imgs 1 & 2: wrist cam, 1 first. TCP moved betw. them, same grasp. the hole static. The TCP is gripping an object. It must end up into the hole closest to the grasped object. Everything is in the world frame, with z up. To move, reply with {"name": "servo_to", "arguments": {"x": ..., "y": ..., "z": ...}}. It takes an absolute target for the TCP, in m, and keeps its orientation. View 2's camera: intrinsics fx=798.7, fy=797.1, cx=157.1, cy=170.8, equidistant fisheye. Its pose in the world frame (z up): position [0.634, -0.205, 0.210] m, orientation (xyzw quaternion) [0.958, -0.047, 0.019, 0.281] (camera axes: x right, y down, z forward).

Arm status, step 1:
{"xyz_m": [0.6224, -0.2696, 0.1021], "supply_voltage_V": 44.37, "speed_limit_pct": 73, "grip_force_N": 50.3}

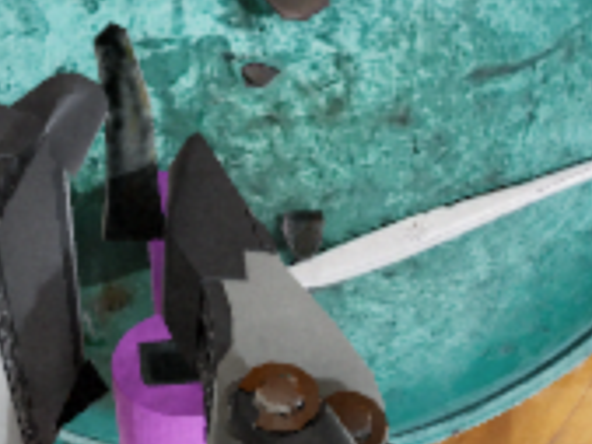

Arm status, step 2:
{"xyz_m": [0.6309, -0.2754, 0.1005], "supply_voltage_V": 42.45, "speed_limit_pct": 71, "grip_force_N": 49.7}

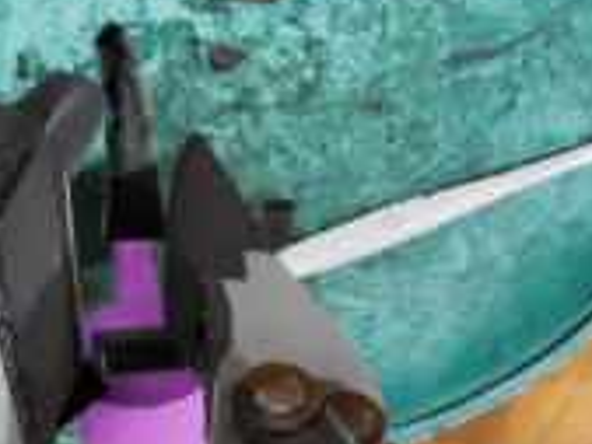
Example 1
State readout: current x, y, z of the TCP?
[0.6309, -0.2754, 0.1005]
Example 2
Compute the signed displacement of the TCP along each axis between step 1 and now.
[0.0085, -0.0058, -0.0016]
